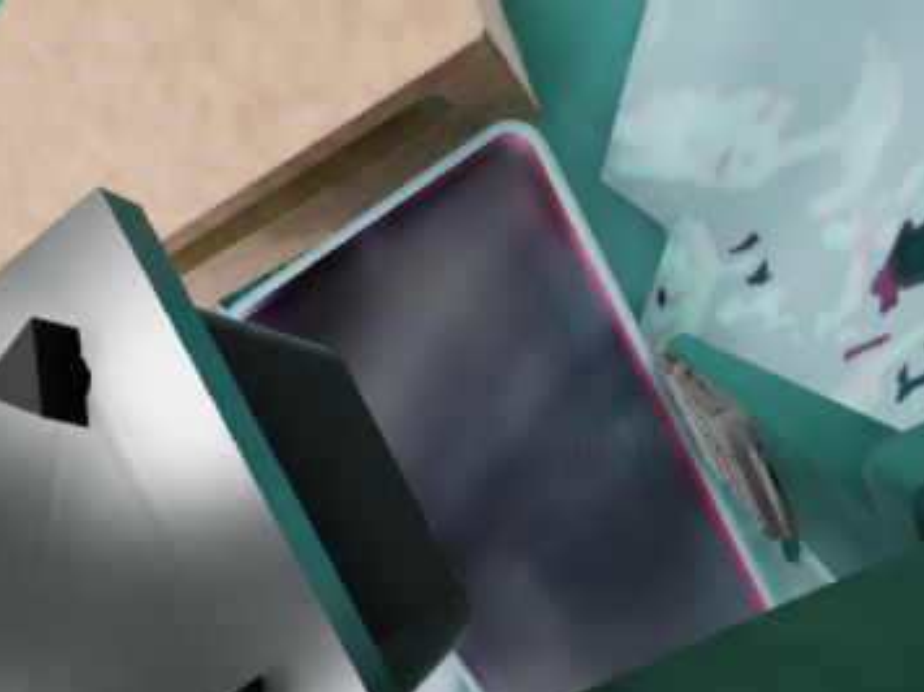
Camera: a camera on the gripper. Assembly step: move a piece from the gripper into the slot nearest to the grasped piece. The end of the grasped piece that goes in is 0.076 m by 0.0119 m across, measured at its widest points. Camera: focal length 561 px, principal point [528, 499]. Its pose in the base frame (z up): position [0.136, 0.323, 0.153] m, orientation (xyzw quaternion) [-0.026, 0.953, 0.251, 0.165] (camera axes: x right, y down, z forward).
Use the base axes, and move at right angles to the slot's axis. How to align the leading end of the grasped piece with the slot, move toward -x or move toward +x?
+x
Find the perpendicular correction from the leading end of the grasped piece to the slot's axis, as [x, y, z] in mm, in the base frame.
[14.1, 6.1, 9.5]
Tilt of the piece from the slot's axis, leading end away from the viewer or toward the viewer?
away
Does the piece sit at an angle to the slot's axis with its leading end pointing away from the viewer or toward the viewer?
away
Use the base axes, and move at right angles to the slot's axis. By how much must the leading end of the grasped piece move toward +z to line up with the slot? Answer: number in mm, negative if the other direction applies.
+10
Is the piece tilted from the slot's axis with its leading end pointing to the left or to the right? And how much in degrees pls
left, 5°
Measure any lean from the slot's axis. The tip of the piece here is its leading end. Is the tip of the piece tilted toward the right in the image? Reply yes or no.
no
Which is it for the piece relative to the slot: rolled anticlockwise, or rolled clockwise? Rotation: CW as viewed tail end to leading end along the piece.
clockwise
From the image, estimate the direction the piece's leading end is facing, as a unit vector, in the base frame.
[0.51, -0.86, -0.02]
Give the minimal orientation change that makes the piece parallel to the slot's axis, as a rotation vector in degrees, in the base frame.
[-1, 0, -7]
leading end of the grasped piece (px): [362, 221]
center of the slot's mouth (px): [255, 217]
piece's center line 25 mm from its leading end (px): [430, 333]
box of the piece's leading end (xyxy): [216, 109, 512, 313]
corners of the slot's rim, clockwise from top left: [93, 304], [412, 105], [436, 120], [142, 298]
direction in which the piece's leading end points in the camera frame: [-0.50, -0.83, -0.25]
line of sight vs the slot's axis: 76°
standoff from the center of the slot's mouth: 8 mm
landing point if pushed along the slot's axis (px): [340, 177]
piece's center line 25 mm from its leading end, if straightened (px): [420, 339]
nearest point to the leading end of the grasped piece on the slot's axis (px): [279, 259]
